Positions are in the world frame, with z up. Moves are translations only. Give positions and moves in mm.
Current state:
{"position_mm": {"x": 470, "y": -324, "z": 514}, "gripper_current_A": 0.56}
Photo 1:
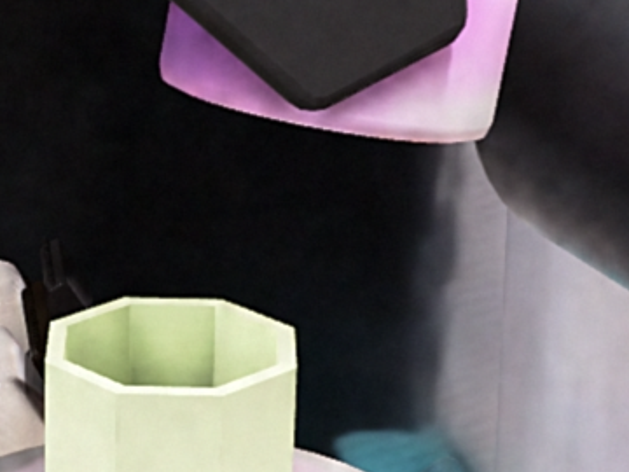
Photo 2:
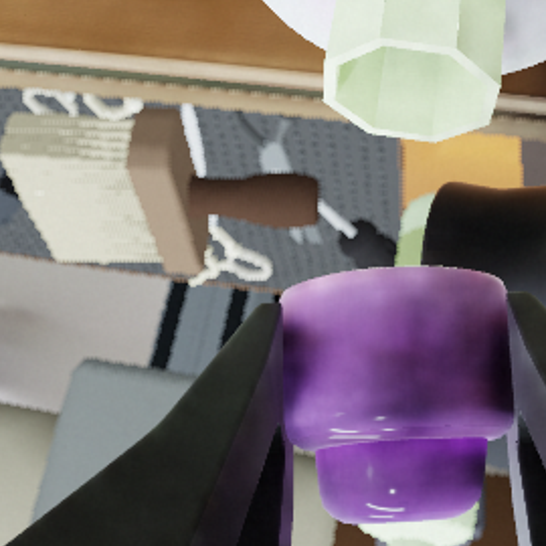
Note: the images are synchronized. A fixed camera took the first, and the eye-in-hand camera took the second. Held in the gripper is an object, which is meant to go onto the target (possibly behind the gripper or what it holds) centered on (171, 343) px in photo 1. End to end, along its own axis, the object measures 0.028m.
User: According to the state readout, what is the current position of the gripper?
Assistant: {"x": 470, "y": -324, "z": 514}

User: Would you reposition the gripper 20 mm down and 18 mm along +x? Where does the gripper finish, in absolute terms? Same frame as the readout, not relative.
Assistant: {"x": 488, "y": -324, "z": 494}

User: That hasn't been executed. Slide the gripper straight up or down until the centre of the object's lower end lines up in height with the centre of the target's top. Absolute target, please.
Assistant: {"x": 470, "y": -324, "z": 493}
